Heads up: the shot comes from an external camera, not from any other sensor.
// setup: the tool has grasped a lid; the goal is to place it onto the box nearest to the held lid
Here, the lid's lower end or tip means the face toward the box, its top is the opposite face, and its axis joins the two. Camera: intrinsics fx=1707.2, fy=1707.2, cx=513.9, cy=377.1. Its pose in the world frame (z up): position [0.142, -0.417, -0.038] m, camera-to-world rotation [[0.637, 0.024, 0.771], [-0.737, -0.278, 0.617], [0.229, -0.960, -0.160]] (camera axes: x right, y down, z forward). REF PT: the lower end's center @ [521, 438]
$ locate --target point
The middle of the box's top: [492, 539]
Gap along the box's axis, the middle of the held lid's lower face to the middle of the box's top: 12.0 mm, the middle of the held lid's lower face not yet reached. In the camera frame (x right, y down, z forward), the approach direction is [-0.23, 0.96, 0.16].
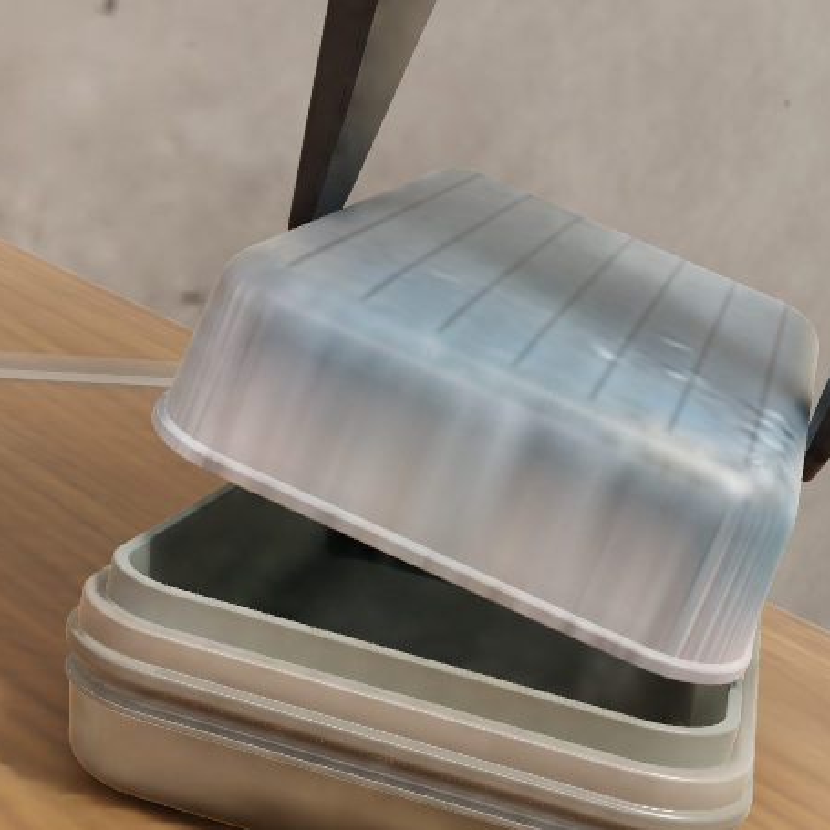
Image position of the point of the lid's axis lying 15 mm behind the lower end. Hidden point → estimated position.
[559, 347]
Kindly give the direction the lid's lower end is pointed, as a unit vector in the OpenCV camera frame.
[-0.36, 0.89, 0.28]
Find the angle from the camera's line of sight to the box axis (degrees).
75
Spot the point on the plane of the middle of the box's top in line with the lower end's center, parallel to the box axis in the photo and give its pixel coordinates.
[502, 516]
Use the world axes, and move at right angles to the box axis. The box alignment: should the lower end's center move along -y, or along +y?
-y
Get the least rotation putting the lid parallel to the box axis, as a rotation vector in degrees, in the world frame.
[-11, 0, 0]
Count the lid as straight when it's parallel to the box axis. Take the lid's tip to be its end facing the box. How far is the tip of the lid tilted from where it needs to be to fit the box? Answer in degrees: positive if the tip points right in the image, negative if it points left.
-8°
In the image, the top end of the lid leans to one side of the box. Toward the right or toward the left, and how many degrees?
Toward the right, 8°
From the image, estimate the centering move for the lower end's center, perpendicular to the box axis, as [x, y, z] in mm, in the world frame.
[-12.0, -8.5, 0.0]
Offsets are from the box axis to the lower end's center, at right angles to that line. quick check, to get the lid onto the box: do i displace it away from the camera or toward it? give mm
toward the camera, 15 mm
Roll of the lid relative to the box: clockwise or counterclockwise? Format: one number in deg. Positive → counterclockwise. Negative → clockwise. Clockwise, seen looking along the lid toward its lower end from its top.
-1
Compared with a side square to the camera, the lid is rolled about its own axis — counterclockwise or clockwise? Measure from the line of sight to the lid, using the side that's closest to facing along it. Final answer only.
clockwise
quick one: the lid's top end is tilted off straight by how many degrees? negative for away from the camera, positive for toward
+7°
